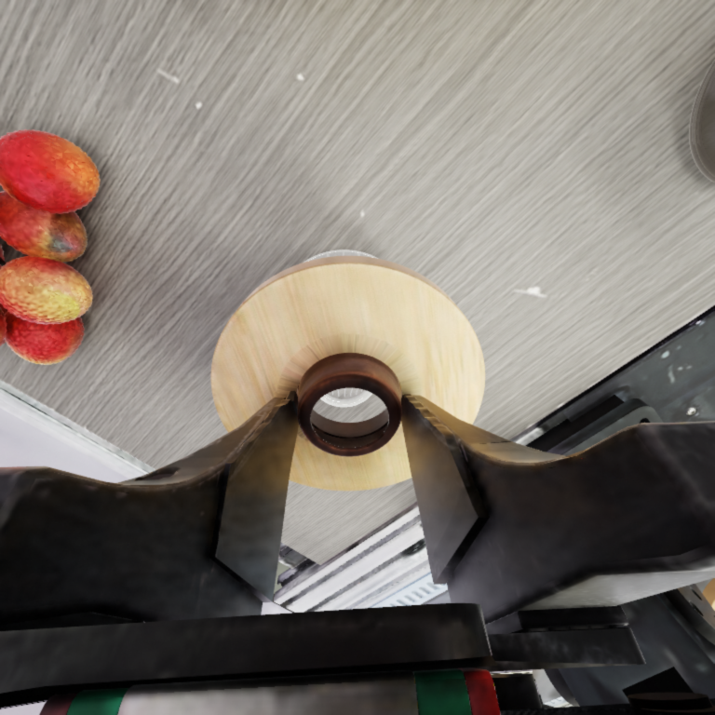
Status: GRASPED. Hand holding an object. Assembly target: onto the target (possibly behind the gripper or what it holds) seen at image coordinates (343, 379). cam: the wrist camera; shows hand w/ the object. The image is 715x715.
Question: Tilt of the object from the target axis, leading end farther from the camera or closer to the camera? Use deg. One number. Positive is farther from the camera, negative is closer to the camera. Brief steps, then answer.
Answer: If it were straight, the object would be seen about 31° from end-on
It's seen about 33° from end-on
Its back end leans 33 - 31 = 2° farther from the camera, so its leading end points closer to the camera
Final answer: -2
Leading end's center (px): (349, 383)
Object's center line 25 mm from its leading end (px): (349, 417)
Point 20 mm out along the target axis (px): (343, 403)
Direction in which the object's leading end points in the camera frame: [-0.03, -0.48, 0.88]
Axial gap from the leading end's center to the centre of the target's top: 3.9 mm
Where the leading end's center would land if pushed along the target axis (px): (349, 379)
